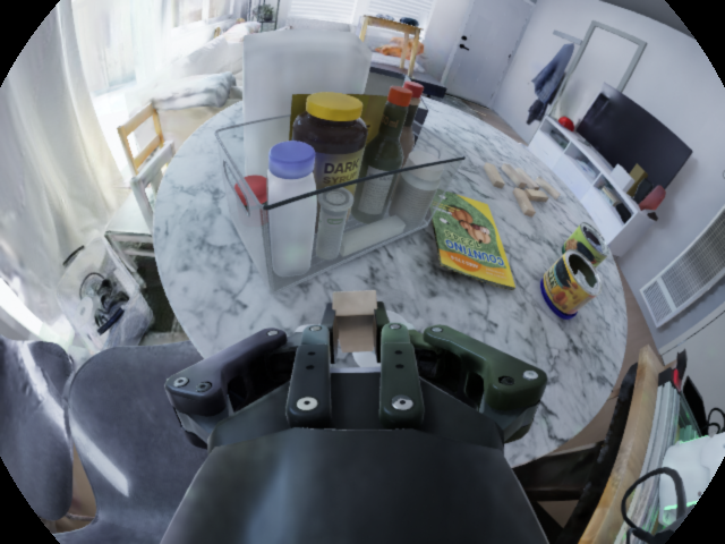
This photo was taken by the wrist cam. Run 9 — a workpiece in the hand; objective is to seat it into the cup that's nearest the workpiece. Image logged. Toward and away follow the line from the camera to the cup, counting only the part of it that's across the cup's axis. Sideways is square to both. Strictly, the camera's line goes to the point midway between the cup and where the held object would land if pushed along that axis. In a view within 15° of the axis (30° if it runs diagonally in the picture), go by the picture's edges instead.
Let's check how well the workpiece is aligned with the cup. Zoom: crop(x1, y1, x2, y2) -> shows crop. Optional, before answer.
crop(270, 230, 480, 440)
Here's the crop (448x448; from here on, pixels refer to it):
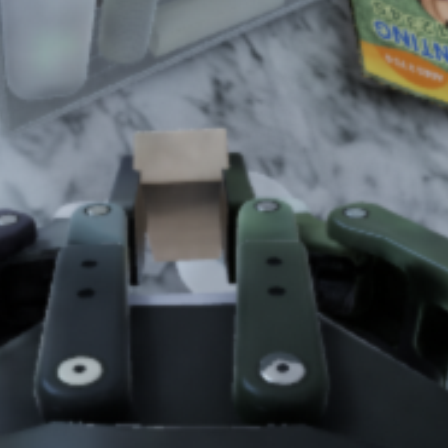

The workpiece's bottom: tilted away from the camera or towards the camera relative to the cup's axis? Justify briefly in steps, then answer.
Bottom at (186, 241)
50 mm back along its center line: (183, 192)
If it were straight, that would be at (216, 181)
The difference has a component of 24.7 px towards the camera
At about 2.91 px/mm, that's 24.7 / 2.91 = 8.5 mm
Its back end leans asin(8.5 / 50) = 10° that way, so its bottom points away from the camera
=> away

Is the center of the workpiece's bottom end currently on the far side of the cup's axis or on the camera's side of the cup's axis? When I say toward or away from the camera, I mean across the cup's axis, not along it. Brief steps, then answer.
Bottom at (186, 241), cup at (249, 221)
Gap along the axis ≈ 6.8 mm
Pushed straight in, it lands at (183, 248)
Its miss has a component of 56.8 px towards the camera
Scale that way ≈ 2.27 px/mm
Offset = 56.8 / 2.27 = 25.0 mm
=> camera's side

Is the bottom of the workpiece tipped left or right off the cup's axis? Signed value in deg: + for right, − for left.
8
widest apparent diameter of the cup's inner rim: 110 px
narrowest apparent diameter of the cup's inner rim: 96 px
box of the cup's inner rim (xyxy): [195, 173, 301, 273]
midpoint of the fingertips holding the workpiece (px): (183, 187)
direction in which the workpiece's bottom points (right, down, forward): [0.00, 0.52, 0.85]
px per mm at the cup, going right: 2.5
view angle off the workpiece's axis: 17°
